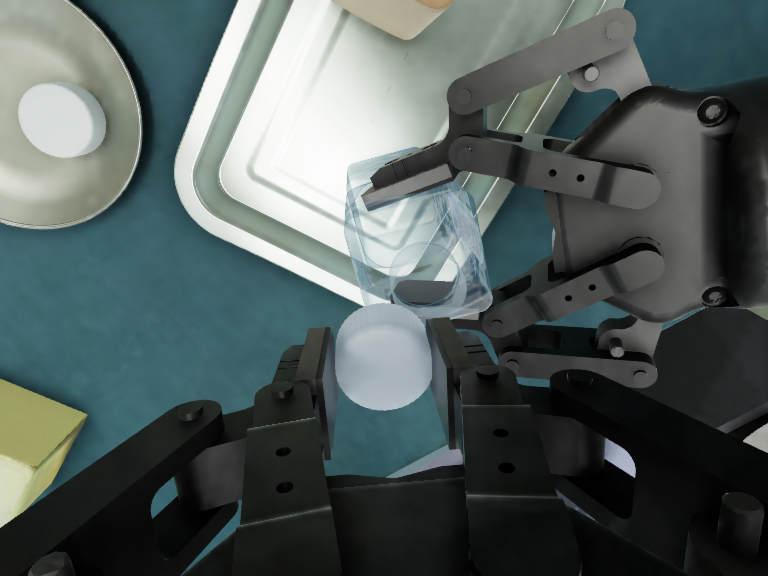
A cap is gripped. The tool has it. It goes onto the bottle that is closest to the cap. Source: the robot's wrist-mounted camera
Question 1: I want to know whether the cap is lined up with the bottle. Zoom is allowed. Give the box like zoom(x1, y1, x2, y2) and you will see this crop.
zoom(190, 140, 530, 480)
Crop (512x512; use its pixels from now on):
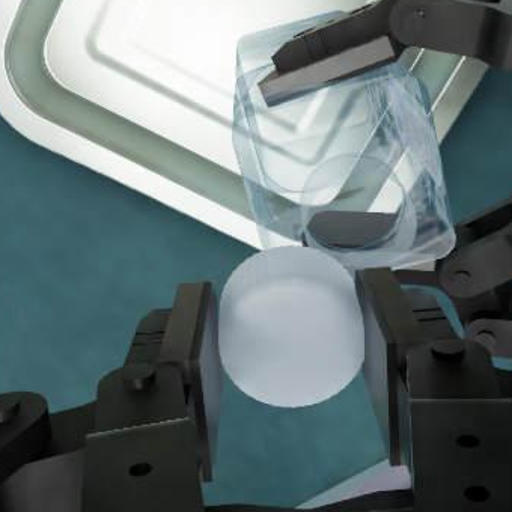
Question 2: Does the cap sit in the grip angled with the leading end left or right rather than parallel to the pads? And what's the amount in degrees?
0°
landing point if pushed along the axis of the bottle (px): [284, 261]
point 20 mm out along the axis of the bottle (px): [362, 231]
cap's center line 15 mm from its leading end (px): [293, 345]
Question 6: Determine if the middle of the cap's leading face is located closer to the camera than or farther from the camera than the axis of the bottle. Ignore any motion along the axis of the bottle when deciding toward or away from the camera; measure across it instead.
farther
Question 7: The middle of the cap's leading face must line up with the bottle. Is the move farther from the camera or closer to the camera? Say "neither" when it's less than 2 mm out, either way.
closer
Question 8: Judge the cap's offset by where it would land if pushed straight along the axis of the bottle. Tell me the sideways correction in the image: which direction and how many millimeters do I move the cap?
Right, 18.6 mm
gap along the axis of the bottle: 24.3 mm
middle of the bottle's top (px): [350, 199]
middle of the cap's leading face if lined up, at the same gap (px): [365, 239]
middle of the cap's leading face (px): [289, 308]
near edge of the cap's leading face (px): [273, 246]
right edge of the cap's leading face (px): [358, 293]
